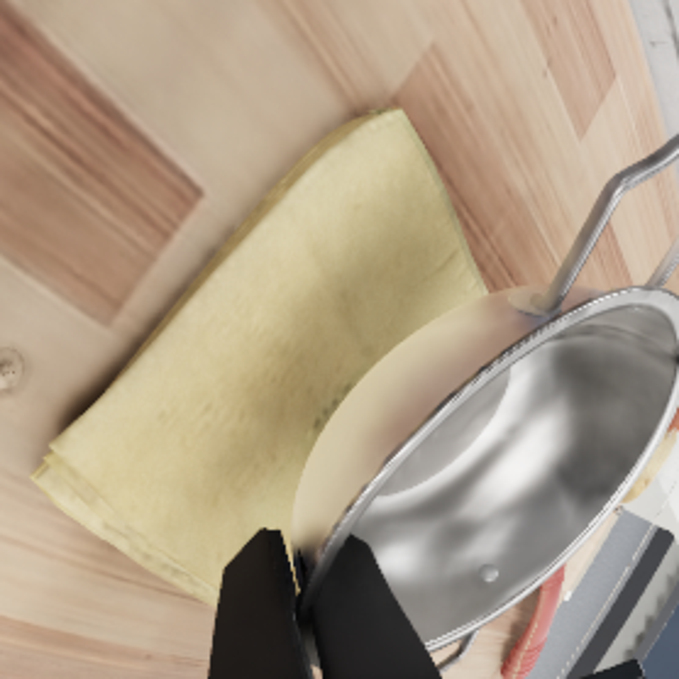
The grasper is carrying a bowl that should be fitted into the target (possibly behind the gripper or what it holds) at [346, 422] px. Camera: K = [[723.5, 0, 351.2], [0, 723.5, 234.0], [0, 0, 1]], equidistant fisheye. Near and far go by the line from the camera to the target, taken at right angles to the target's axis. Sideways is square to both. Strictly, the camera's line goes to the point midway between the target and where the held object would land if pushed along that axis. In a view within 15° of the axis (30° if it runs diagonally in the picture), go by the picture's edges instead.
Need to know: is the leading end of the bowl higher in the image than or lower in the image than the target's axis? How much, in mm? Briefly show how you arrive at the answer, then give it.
Leading end at (427, 416), target at (346, 422)
Gap along the axis ≈ 17.4 mm
Pushed straight in, it lands at (370, 384)
Its miss has a component of 45.0 px up in the image
Scale that way ≈ 4.41 px/mm
Offset = 45.0 / 4.41 = 10.2 mm
So: 10.2 mm higher
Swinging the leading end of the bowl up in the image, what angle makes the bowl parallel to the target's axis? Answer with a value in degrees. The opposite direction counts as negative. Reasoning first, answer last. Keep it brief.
Leading end at (427, 416)
30 mm back along its center line: (520, 511)
If it were straight, that would be at (544, 478)
The difference has a component of 40.1 px down in the image
At about 5.24 px/mm, that's 40.1 / 5.24 = 7.7 mm
Its rear end leans asin(7.7 / 30) = 15° that way, so its leading end points up in the image
So: -15
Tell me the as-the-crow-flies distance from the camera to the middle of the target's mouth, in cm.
16.4 cm
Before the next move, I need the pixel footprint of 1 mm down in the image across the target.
4.4
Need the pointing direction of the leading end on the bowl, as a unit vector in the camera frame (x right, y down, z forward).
[-0.53, -0.47, 0.71]
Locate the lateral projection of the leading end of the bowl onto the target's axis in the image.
(402, 457)
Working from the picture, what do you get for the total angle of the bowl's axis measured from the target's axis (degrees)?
15
